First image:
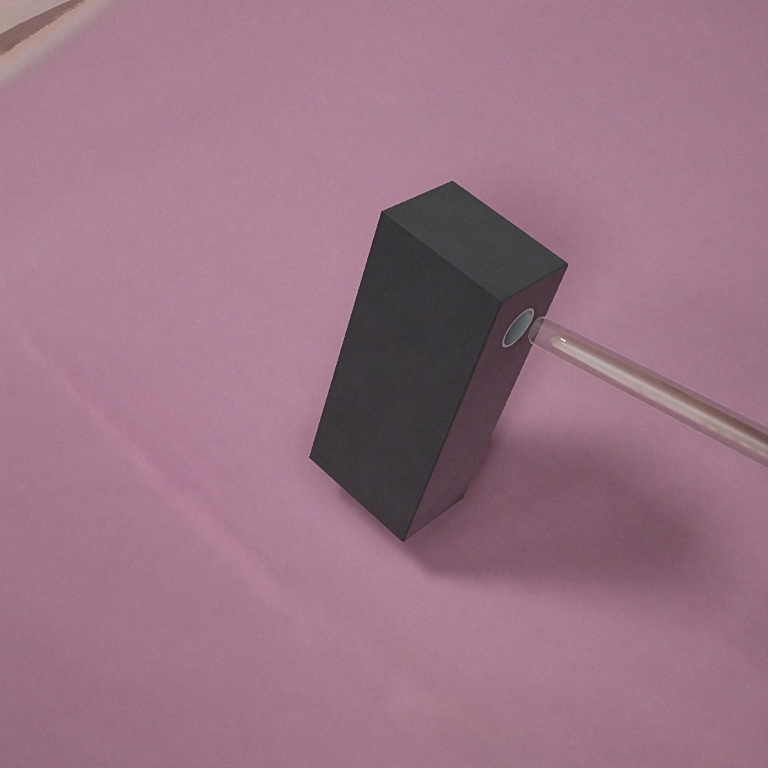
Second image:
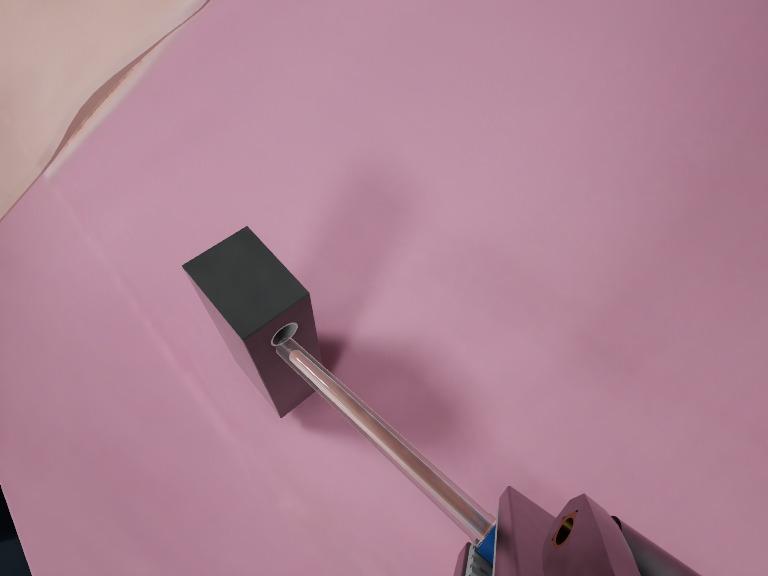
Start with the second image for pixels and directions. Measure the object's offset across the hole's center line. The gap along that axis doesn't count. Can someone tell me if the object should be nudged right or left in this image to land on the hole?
It should be nudged right.
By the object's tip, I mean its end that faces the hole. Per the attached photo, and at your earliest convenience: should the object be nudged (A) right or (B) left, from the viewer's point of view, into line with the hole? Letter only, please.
A
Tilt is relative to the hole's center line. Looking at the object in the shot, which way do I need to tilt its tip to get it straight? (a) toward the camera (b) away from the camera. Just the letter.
a
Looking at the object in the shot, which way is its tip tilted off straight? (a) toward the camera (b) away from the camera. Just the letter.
b
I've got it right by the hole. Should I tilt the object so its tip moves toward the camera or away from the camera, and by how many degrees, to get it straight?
Tip toward the camera, 8°
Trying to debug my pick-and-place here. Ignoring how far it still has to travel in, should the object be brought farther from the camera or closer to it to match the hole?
Farther
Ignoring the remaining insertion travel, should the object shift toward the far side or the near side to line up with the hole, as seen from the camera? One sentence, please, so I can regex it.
It should shift toward the far side.
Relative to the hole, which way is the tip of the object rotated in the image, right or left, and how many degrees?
Left, 6 degrees
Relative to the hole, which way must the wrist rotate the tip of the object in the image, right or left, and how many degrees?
Right, 6 degrees
